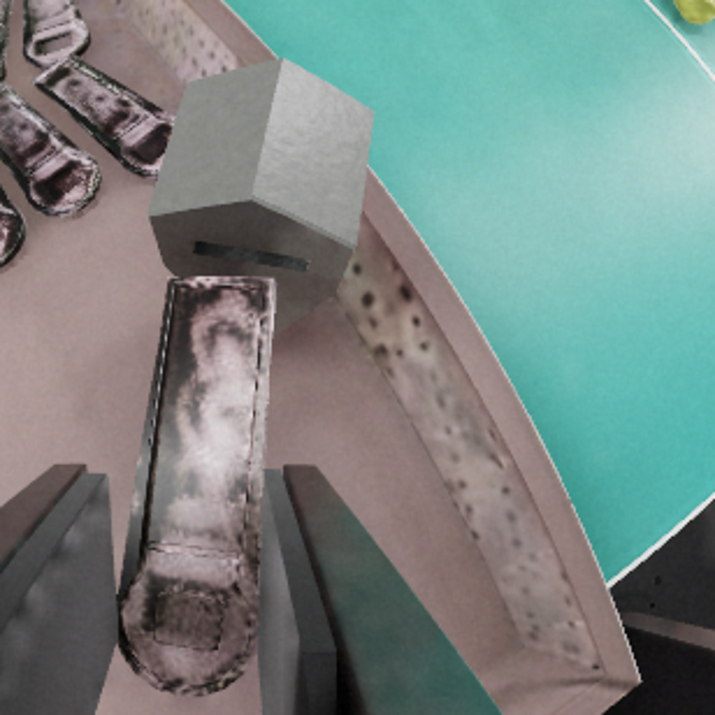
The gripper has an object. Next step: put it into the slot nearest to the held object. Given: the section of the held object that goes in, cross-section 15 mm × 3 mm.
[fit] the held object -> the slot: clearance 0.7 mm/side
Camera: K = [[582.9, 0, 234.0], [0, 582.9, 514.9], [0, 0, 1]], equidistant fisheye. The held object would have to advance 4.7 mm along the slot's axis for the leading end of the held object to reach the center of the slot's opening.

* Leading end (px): (222, 279)
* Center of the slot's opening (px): (249, 255)
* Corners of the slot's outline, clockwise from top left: (190, 240), (309, 259), (306, 272), (193, 253)
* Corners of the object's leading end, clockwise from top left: (167, 275), (274, 276), (276, 285), (173, 283)
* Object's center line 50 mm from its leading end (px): (184, 651)
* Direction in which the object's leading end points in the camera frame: [0.10, -1.00, -0.01]
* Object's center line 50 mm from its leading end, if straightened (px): (150, 647)
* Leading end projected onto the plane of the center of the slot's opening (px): (228, 249)
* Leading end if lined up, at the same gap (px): (243, 285)
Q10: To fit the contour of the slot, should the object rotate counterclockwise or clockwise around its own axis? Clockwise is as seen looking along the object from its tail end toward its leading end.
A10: Clockwise
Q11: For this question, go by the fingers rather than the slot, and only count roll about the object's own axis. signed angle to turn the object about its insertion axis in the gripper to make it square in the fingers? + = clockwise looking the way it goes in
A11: +11°
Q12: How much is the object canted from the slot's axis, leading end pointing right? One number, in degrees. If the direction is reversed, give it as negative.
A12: -5
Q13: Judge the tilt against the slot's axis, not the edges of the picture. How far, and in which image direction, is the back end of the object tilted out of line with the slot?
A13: 5° to the right
